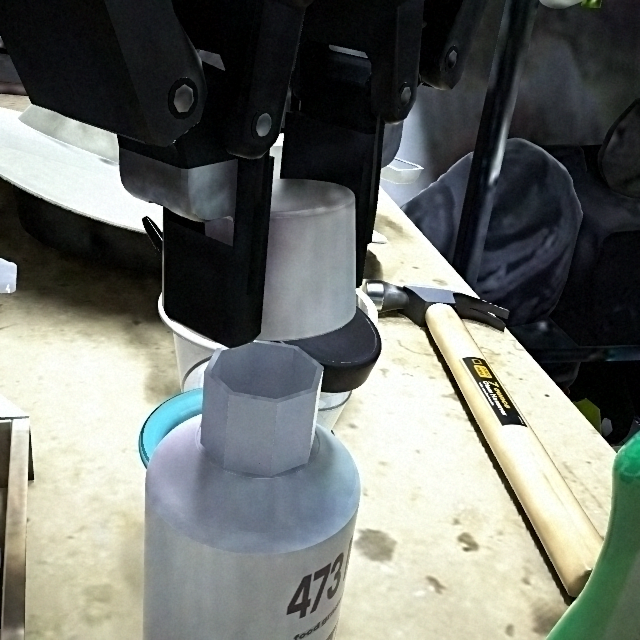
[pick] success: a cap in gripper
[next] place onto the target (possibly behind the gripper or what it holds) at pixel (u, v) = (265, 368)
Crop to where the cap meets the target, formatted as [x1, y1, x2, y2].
[120, 170, 430, 480]
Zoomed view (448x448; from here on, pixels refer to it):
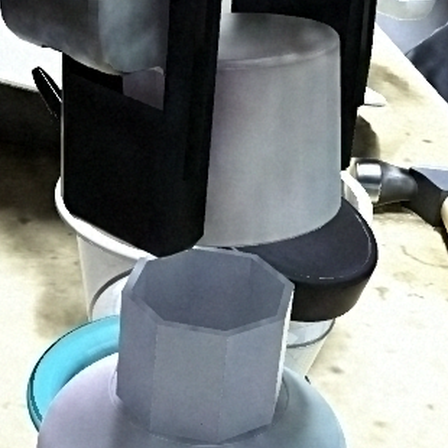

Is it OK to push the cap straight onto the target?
Not yet. Tilt the cap's tail end 8° right and 6° toward the camera, pivoting on its leading end. Move the cap 1.9 mm left. Then slide it straight on.

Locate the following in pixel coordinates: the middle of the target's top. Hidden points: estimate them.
(210, 286)

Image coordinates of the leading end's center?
(231, 205)

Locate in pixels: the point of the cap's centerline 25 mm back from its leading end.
(224, 38)

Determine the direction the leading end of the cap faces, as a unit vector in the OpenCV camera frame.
[0.02, 0.93, 0.36]

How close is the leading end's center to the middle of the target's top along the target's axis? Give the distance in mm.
14.9 mm

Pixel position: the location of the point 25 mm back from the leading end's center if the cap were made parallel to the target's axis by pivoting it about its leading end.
(248, 44)

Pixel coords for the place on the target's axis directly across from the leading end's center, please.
(218, 201)
